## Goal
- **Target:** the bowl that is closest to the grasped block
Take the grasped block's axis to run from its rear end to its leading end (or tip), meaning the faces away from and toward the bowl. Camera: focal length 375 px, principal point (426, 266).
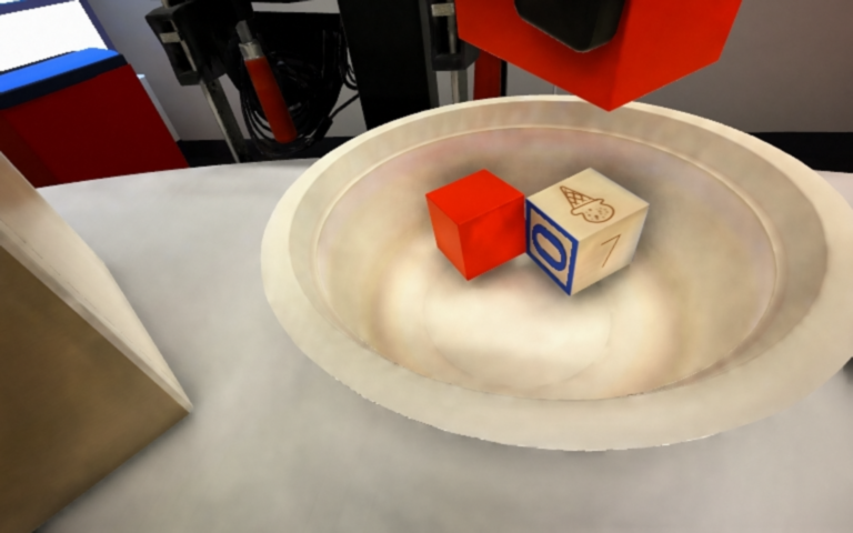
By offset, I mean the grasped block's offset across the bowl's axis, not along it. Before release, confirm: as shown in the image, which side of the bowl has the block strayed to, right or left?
Right

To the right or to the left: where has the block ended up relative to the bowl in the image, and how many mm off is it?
To the right, 9 mm

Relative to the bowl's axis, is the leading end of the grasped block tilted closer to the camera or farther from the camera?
Farther

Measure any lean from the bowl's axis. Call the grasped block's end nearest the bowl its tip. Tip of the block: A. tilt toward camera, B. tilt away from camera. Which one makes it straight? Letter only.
A

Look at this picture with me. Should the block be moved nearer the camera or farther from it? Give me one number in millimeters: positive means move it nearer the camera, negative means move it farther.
+7 mm

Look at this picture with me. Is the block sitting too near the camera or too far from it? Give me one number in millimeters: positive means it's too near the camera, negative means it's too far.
-7 mm

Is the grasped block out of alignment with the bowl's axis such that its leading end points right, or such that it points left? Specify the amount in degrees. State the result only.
1° right
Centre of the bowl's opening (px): (519, 183)
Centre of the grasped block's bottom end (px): (566, 48)
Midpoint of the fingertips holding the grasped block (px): (624, 2)
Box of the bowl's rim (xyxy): [289, 100, 826, 397]
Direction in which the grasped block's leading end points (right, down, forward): [0.17, 0.63, 0.76]
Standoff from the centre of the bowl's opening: 34 mm
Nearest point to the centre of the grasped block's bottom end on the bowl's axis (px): (526, 58)
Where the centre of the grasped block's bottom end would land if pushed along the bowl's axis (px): (551, 172)
